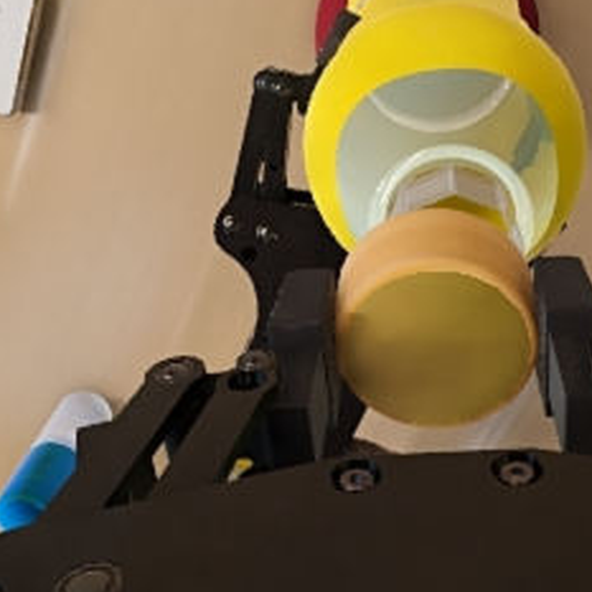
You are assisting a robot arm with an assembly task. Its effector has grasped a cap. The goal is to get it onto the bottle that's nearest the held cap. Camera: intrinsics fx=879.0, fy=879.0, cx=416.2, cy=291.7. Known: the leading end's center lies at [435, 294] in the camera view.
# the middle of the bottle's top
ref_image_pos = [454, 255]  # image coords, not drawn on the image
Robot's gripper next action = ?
Swing the cap's back end 5° to the near side, pivoting on its leading end. Move the cap 3.7 mm right and 0.8 mm to the far side. Then slide it straight on.
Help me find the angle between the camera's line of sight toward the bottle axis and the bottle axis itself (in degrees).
24°
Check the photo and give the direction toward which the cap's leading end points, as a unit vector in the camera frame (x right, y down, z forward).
[0.00, -0.52, 0.86]
